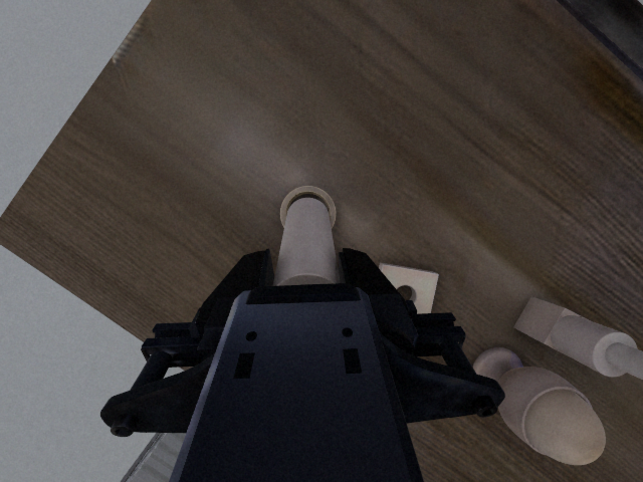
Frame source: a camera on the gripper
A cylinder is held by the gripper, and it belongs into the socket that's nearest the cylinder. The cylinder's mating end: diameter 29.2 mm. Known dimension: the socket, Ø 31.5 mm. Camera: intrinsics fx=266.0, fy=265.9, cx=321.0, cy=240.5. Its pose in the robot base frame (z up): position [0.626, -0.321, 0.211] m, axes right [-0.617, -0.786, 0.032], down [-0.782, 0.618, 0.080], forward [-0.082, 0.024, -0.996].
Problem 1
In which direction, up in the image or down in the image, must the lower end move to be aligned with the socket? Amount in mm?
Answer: 2.6 mm up
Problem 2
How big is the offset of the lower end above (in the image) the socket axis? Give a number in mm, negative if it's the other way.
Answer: -2.6
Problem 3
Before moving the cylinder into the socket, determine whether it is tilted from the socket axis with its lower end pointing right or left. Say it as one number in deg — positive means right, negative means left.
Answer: -1
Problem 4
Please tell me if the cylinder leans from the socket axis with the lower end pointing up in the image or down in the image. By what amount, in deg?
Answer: 23 degrees up
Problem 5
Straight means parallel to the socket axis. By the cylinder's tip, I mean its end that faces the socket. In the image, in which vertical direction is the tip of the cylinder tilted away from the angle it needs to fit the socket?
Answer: Up
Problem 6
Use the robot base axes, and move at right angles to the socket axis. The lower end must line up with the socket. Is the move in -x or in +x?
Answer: +x
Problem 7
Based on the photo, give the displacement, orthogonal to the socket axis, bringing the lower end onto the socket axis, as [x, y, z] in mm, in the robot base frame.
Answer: [2.1, -1.6, 0.0]
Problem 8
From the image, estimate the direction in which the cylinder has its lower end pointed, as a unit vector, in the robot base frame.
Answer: [0.31, -0.23, -0.92]
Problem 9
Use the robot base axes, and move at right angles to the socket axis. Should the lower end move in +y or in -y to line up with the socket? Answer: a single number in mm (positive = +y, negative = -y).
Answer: -1.6
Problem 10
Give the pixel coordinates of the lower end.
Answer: (308, 217)
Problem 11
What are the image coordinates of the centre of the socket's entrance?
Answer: (308, 213)
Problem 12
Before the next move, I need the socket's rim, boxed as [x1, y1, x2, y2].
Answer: [285, 191, 330, 236]
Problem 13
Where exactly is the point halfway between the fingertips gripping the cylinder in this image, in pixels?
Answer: (307, 268)
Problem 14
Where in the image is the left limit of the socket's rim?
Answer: (285, 213)
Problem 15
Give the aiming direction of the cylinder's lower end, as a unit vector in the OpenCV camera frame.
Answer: [-0.04, -0.46, 0.89]
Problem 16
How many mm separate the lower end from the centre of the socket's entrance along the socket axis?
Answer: Can't tell exactly when looking along the axis: about 0 to 14 mm. A side view would help.
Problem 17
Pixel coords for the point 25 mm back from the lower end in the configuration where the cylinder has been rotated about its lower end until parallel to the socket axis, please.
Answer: (307, 217)
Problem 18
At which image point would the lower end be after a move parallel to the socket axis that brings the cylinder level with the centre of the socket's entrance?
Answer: (308, 217)
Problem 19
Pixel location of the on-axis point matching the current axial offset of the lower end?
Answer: (307, 213)
